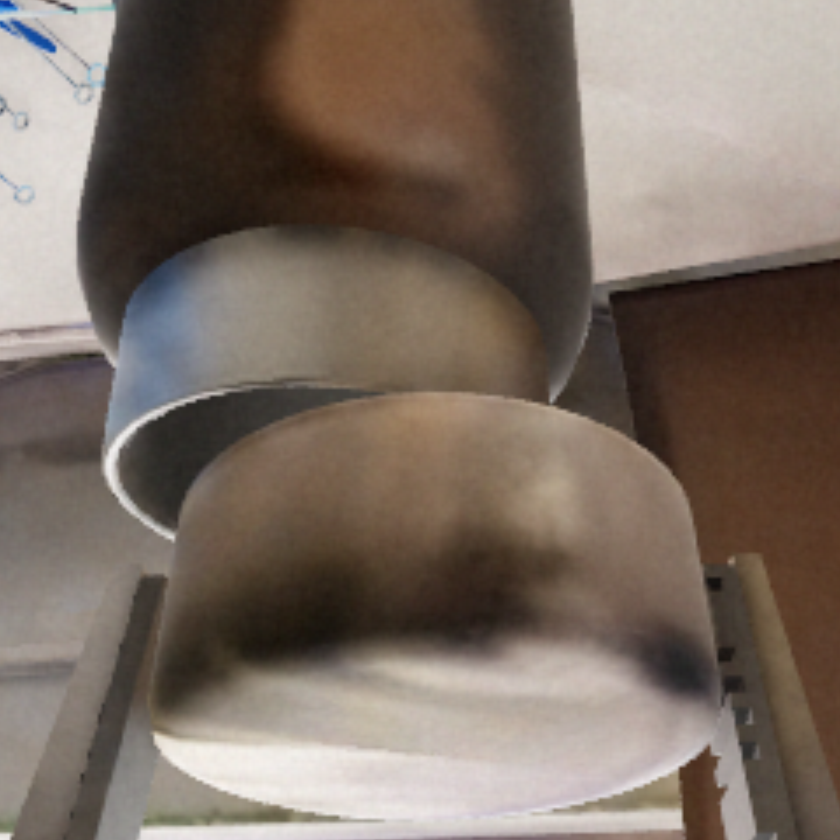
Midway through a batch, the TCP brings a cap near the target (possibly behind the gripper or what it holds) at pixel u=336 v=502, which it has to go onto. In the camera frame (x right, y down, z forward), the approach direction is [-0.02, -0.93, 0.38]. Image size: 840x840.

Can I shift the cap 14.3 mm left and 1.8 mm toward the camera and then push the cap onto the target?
No. Tilt the cap's rear end 8 degrees away from the camera, pivoting on its leading end. Then make that move, and guide it straight on.
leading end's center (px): (440, 559)
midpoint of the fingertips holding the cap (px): (440, 592)
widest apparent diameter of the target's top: 452 px
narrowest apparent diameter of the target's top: 199 px
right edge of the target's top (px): (552, 509)
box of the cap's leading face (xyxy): [180, 393, 691, 661]
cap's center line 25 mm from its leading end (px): (441, 735)
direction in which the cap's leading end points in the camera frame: [-0.04, -0.86, 0.51]
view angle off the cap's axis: 59 degrees
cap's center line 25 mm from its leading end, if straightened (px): (440, 742)
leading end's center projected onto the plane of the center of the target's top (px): (440, 511)
